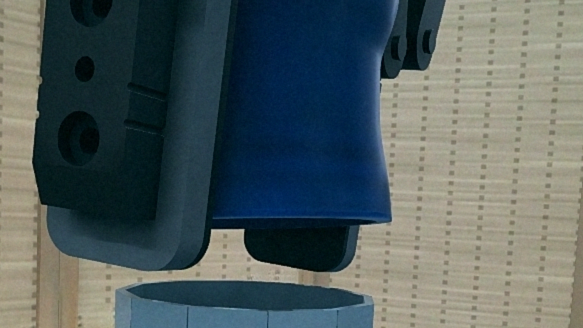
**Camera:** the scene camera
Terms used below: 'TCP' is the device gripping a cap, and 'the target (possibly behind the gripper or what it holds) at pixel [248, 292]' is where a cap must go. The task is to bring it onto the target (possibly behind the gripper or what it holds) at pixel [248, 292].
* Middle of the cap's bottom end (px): x=248, y=224
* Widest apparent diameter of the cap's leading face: 292 px
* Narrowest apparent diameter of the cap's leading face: 12 px
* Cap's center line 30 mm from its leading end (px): x=244, y=38
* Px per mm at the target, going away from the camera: 0.7
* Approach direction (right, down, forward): [-0.05, 0.99, 0.10]
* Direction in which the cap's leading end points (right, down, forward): [0.02, 1.00, 0.05]
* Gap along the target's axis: 10.7 mm
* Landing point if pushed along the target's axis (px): x=245, y=289
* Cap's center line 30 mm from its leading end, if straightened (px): x=255, y=35
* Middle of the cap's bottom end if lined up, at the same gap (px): x=251, y=225
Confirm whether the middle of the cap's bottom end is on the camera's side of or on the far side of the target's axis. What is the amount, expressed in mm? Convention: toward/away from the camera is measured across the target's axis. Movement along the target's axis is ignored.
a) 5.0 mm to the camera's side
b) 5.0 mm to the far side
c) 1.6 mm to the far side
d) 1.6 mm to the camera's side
b
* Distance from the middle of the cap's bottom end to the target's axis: 5.0 mm
